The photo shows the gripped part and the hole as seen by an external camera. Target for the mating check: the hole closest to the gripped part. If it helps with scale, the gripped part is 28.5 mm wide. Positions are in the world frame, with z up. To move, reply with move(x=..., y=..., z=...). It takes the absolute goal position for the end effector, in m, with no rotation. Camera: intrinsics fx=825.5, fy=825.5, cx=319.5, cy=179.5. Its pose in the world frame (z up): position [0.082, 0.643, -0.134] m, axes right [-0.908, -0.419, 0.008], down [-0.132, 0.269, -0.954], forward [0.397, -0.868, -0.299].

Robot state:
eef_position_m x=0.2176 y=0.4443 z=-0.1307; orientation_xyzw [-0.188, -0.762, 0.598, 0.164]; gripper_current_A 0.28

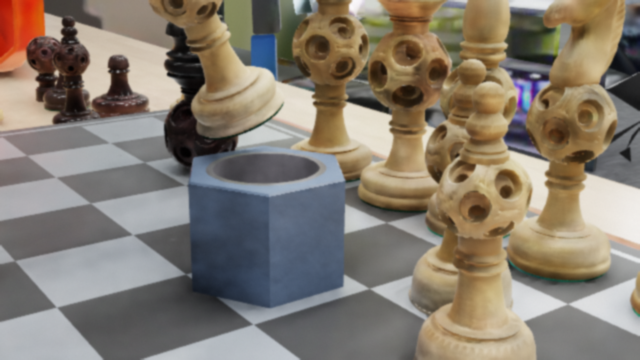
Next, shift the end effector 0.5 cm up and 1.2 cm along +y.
move(x=0.2176, y=0.4563, z=-0.1257)
